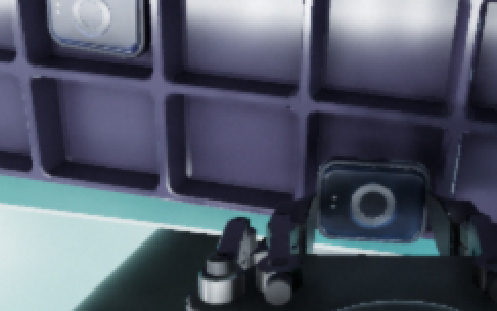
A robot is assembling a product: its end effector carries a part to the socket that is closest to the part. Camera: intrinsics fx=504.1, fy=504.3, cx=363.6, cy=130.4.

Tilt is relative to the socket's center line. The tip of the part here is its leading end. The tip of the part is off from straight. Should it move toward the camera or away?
toward
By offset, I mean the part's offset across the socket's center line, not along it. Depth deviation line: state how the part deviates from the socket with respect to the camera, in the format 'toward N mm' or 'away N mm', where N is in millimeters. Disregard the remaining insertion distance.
away 6.9 mm
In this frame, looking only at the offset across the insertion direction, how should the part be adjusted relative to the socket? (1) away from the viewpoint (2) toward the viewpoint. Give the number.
2
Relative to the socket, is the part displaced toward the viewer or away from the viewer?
Away from the viewer
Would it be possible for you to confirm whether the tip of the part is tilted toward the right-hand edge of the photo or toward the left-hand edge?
It is tilted toward the left-hand edge.
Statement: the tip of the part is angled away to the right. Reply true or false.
false
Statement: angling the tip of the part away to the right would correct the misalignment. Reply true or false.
true
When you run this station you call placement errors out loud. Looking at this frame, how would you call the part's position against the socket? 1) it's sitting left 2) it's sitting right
2
